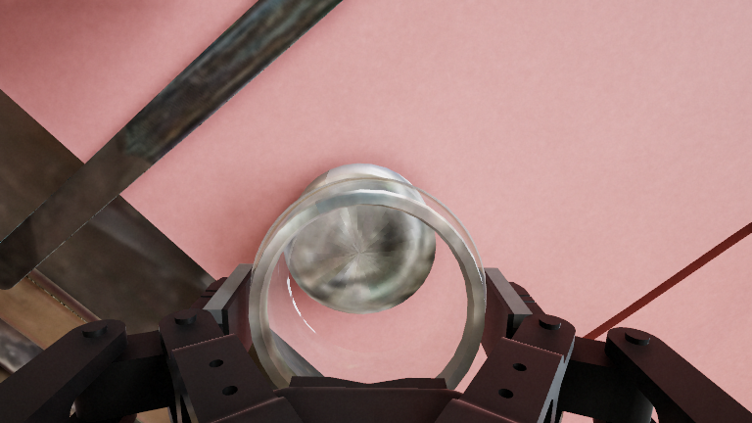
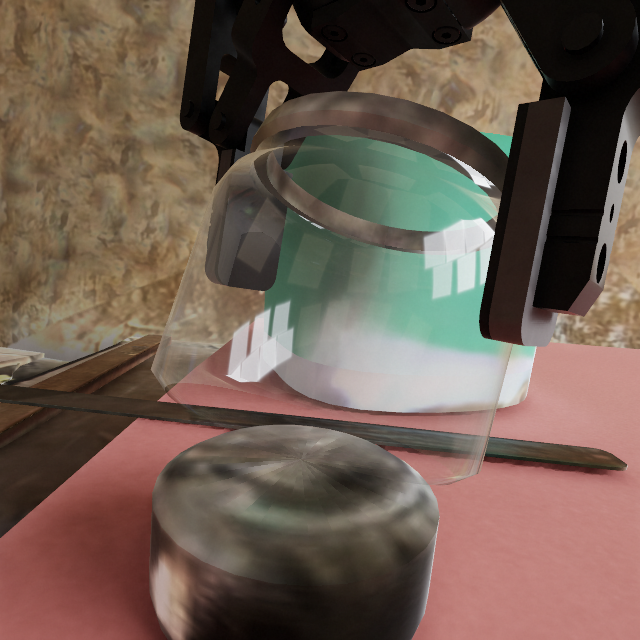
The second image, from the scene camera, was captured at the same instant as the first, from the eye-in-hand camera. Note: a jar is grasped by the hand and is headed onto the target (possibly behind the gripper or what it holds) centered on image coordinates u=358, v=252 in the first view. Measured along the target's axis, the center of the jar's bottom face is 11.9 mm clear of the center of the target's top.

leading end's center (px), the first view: (369, 272)
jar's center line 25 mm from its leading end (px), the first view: (368, 284)
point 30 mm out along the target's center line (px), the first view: (355, 285)
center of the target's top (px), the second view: (300, 460)
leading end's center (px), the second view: (310, 425)
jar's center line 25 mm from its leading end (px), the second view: (340, 325)
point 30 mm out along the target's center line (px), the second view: (311, 345)
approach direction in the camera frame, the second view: [-0.09, 0.99, 0.13]
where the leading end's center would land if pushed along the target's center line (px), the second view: (305, 472)
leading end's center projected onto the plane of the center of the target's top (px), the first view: (370, 260)
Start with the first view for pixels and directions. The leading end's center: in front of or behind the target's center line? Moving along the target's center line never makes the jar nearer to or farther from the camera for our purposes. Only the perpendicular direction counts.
behind
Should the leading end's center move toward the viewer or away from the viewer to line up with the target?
toward
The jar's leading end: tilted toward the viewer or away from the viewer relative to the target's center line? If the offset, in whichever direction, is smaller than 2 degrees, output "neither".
away
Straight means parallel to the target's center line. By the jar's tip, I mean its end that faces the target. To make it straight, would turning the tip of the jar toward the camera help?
Yes
